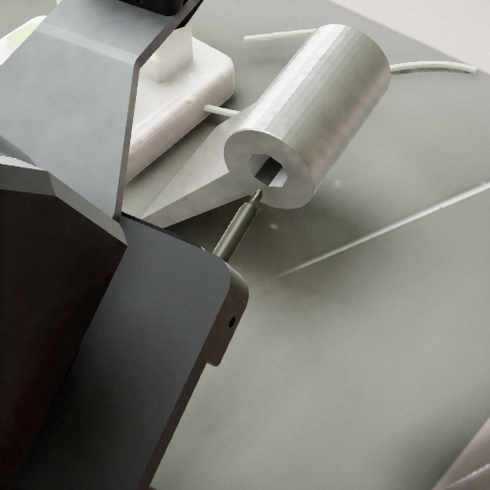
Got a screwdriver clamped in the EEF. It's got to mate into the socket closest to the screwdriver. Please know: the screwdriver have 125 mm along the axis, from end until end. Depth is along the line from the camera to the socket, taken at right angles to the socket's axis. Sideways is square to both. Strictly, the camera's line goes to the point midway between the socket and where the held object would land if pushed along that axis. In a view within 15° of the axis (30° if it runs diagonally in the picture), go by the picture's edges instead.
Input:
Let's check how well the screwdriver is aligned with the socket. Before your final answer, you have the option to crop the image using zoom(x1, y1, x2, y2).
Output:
zoom(160, 110, 330, 280)
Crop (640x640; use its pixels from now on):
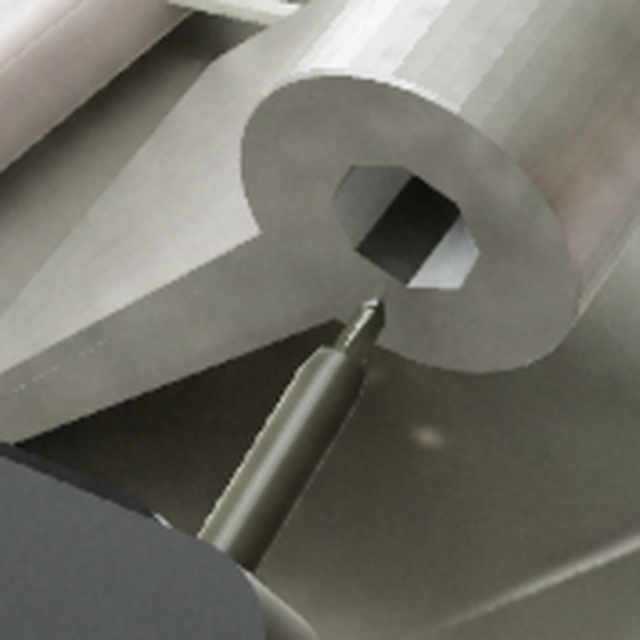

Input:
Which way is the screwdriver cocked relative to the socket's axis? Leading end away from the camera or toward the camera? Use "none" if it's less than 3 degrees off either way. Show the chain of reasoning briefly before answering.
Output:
If it were straight, the screwdriver would be seen about 53° from end-on
It's seen about 65° from end-on
Its back end leans 65 - 53 = 12° away from the camera, so its leading end points toward the camera
Answer: Toward

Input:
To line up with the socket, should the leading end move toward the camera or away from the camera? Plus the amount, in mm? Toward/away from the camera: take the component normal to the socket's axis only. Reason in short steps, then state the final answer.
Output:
Leading end at (386, 290), socket at (404, 227)
Gap along the axis ≈ 0.3 mm
Pushed straight in, it lands at (388, 287)
Its miss has a component of 57.9 px away from the camera
Scale that way ≈ 7.4 px/mm
Offset = 57.9 / 7.4 = 7.8 mm
Answer: Toward, 7.8 mm
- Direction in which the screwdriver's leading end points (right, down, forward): [0.48, -0.80, 0.37]
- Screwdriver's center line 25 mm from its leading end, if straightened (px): (237, 489)
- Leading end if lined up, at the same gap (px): (402, 229)
